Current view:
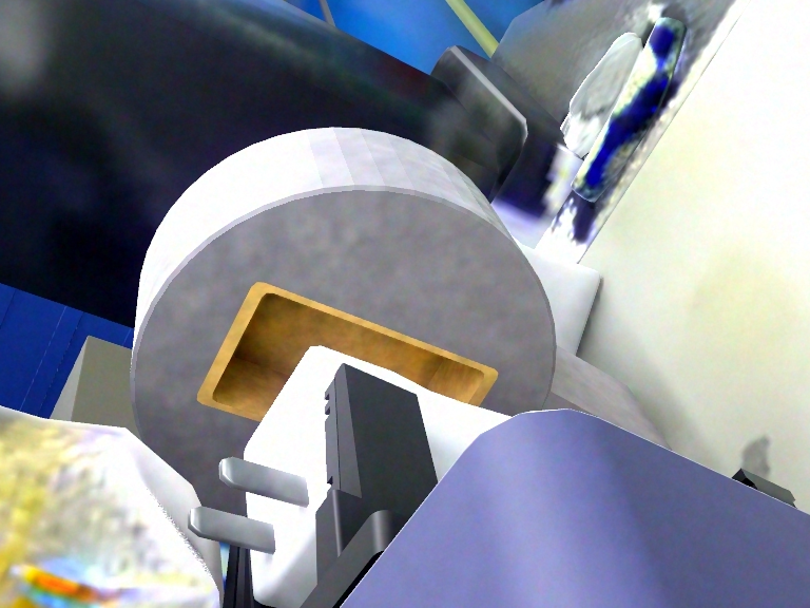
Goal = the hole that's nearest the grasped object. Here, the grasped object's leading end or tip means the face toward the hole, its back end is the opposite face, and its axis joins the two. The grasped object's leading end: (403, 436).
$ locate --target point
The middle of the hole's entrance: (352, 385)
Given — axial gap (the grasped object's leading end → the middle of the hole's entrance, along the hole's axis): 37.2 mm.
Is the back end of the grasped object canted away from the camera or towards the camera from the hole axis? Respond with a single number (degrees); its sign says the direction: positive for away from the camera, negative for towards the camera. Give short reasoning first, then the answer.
If it were straight, the grasped object would be seen about 39° from end-on
It's seen about 45° from end-on
Its back end leans 45 - 39 = 6° away from the camera, so its leading end points towards the camera
Answer: 6
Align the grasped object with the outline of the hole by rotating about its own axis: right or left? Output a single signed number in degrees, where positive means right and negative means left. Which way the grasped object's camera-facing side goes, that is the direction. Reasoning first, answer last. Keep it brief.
Across its leading end, its midline runs from (275, 395) to (515, 472)
Matched to the hole, that would run from (273, 398) to (518, 469)
So it's rolled about 2° right
Answer: -2
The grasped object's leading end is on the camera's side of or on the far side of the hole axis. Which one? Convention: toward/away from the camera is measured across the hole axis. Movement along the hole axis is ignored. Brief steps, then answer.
Leading end at (403, 436), hole at (352, 385)
Gap along the axis ≈ 37.2 mm
Pushed straight in, it lands at (375, 347)
Its miss has a component of 30.3 px towards the camera
Scale that way ≈ 3.25 px/mm
Offset = 30.3 / 3.25 = 9.3 mm
Answer: camera's side
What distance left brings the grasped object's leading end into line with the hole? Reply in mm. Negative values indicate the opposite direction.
8.4
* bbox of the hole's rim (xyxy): [209, 290, 487, 467]
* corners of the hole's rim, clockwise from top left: (265, 290), (487, 372), (426, 467), (209, 399)
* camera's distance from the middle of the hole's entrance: 24.5 cm
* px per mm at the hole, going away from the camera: 3.2
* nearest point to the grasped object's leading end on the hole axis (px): (375, 478)
